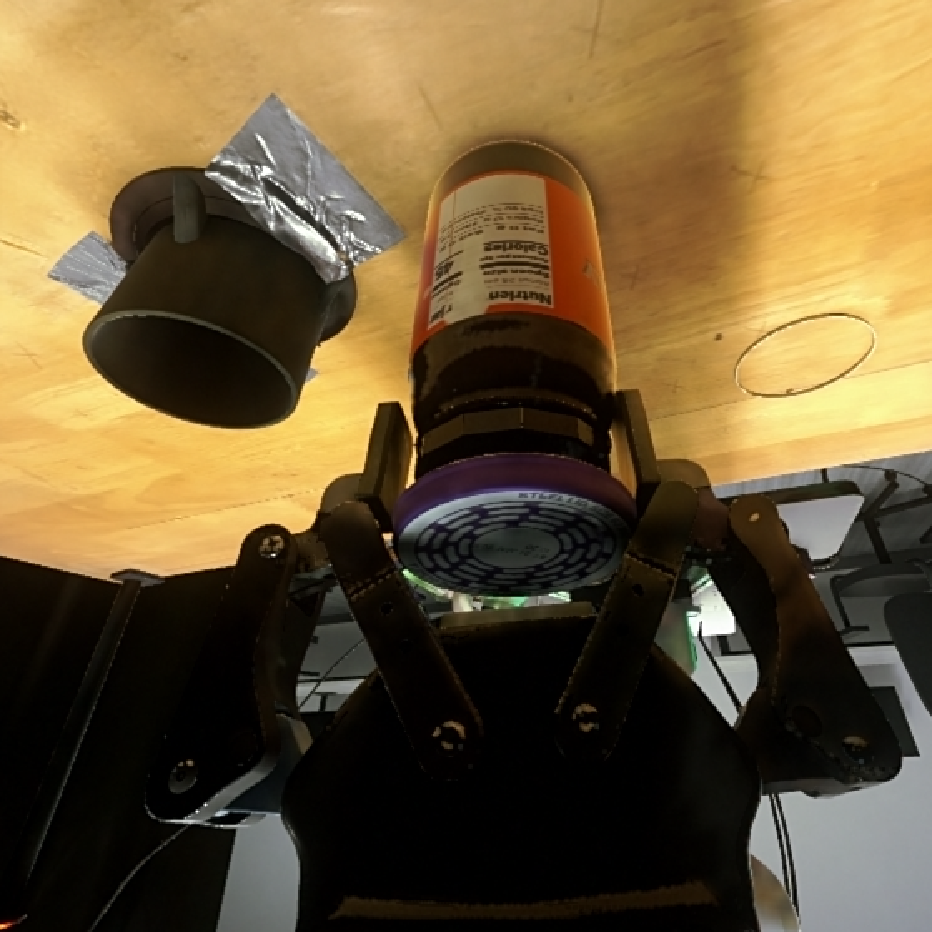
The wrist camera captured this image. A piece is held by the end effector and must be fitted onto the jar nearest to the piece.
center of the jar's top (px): (513, 481)
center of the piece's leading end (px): (515, 523)
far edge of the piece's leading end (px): (516, 573)
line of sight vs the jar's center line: 64°
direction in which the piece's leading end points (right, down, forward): [-0.04, -0.77, 0.64]
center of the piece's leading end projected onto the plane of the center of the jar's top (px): (514, 472)

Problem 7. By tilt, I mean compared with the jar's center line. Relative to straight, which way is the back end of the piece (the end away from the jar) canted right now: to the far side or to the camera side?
Camera side

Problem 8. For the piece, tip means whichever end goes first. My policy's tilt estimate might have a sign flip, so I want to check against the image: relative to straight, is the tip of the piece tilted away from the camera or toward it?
The tip is tilted away from the camera.

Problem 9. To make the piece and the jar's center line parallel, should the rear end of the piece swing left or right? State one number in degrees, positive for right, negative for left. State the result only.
-1

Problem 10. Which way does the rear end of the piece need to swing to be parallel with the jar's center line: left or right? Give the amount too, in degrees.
left, 1°

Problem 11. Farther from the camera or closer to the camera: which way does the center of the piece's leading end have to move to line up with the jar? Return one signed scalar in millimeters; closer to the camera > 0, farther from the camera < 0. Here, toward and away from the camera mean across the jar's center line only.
-5.9
